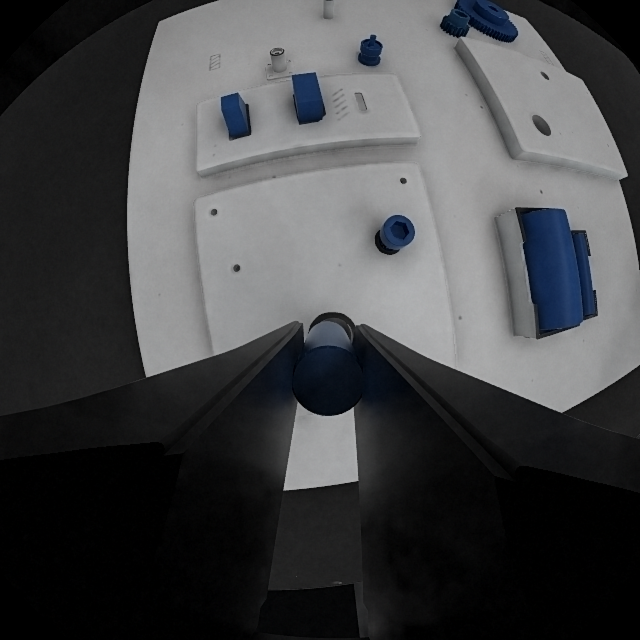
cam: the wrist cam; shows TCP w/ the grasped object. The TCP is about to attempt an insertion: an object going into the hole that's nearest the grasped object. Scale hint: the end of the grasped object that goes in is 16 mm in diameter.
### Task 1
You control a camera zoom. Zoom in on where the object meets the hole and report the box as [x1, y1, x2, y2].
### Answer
[270, 300, 370, 400]
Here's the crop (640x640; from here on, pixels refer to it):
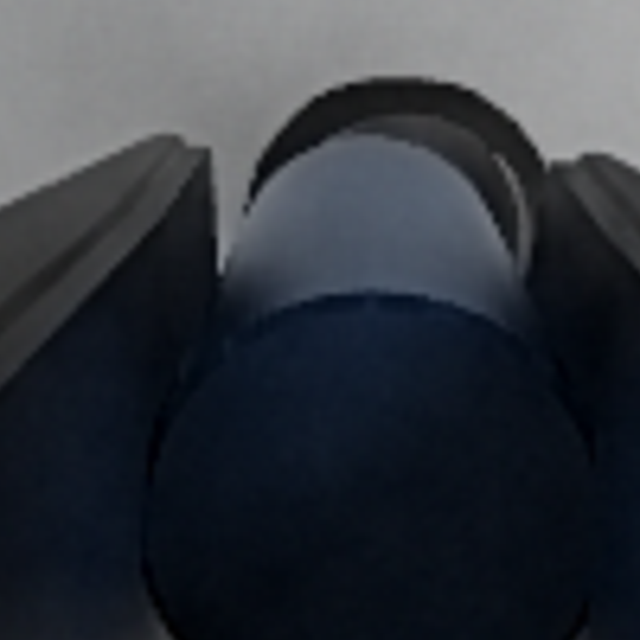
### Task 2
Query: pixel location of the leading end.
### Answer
(368,267)
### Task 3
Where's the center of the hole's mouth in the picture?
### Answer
(405,240)
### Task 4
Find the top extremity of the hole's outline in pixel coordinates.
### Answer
(405,112)
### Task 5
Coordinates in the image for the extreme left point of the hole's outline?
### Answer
(277,240)
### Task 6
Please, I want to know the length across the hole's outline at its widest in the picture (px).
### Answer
255 px
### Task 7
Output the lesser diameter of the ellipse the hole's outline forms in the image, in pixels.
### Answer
249 px
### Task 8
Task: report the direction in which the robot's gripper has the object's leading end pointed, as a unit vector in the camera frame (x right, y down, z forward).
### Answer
[0.02, -0.10, 0.99]
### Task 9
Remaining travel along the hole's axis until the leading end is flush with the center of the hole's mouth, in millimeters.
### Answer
Can't tell exactly from nearly end-on: about 7 to 20 mm. A side view would settle it.
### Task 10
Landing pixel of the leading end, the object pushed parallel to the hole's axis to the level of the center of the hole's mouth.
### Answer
(363,244)
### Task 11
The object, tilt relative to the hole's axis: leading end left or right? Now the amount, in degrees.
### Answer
right, 1.0 degrees
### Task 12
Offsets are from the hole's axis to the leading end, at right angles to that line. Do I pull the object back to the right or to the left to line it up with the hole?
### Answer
right
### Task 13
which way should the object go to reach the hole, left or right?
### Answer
right
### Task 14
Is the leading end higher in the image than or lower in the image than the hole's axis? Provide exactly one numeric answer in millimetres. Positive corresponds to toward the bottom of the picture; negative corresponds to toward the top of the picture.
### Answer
0.2
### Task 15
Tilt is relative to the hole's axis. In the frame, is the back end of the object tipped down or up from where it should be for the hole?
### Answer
down
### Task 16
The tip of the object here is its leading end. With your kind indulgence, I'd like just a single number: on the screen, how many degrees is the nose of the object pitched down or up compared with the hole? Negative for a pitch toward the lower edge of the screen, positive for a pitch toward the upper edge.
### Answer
+3.3°
